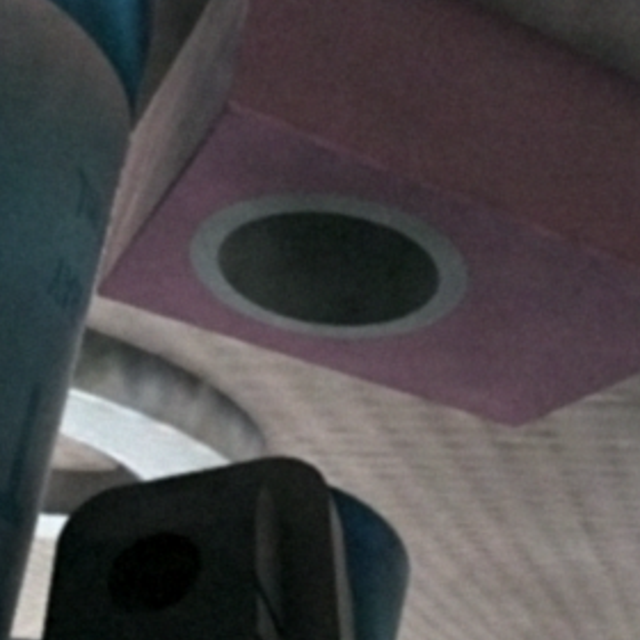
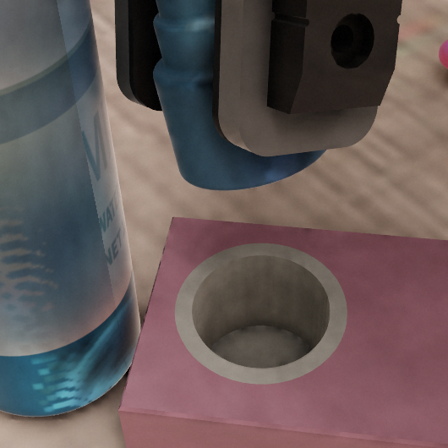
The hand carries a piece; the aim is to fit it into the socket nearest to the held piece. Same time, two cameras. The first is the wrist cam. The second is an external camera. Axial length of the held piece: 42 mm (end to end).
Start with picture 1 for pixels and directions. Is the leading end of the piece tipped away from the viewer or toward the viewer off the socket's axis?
Away
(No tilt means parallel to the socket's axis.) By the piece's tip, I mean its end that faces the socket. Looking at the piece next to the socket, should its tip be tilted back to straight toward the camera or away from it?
Its tip should be tilted back toward the camera.
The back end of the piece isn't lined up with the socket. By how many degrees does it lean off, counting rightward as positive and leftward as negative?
-7°
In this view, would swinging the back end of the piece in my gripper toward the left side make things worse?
Yes
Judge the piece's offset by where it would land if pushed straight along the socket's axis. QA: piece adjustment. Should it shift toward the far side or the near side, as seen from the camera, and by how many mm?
Far side, 4 mm
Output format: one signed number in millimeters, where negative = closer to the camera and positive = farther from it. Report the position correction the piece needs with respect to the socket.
4
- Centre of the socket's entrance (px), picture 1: (327, 274)
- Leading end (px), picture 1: (289, 545)
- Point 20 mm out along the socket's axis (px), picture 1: (302, 443)
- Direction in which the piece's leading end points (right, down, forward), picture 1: [0.22, -0.72, 0.66]
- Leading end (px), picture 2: (255, 154)
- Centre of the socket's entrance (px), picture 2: (260, 308)
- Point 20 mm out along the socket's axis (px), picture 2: (261, 227)
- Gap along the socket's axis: 32 mm
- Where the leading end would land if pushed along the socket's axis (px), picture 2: (255, 291)
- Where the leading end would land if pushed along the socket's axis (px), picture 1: (331, 256)
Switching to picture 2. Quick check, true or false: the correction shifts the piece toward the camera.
True
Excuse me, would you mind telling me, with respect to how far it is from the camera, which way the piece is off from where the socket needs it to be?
Too far from the camera
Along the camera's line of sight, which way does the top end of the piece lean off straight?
Away from the camera
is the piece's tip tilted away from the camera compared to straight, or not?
no
